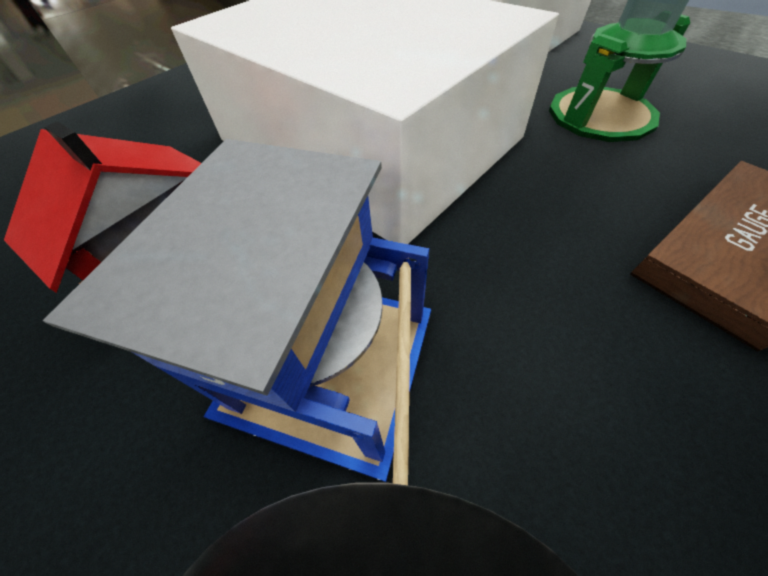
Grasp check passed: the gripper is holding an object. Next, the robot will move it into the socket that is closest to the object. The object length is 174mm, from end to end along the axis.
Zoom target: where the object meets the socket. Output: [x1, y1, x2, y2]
[360, 230, 460, 330]
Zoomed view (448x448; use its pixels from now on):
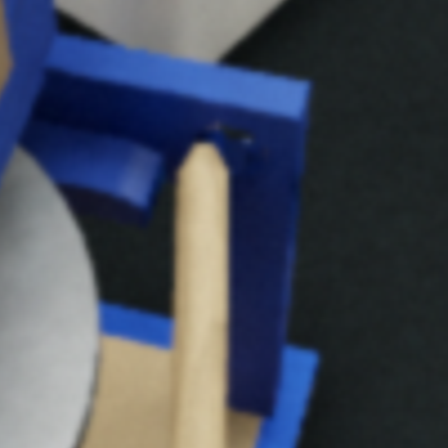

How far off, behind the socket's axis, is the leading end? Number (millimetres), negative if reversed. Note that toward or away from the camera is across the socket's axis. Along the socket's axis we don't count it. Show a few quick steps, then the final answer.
Leading end at (204, 147), socket at (231, 151)
Gap along the axis ≈ 2.3 mm
Pushed straight in, it lands at (207, 136)
Its miss has a component of 6.8 px toward the viewer
Scale that way ≈ 3.77 px/mm
Offset = 6.8 / 3.77 = 1.8 mm
So: -1.8

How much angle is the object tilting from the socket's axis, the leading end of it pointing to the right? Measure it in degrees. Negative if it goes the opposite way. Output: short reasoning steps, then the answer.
Leading end at (204, 147)
50 mm back along its center line: (197, 442)
If it were straight, that would be at (112, 413)
The difference has a component of 89.7 px to the right
At about 6.98 px/mm, that's 89.7 / 6.98 = 12.9 mm
Its tail end leans asin(12.9 / 50) = 15° that way, so its leading end points to the left
So: -15

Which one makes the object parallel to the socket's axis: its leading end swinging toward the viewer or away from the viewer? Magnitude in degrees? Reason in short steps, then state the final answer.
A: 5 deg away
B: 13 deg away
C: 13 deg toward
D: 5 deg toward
If it were straight, the object would be seen about 53° from end-on
It's seen about 58° from end-on
Its tail end leans 58 - 53 = 5° away from the viewer, so its leading end points toward the viewer
So: A

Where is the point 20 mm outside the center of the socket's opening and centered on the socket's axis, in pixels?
(198, 249)

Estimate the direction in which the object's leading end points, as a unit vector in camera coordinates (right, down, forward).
[0.05, -0.89, 0.45]
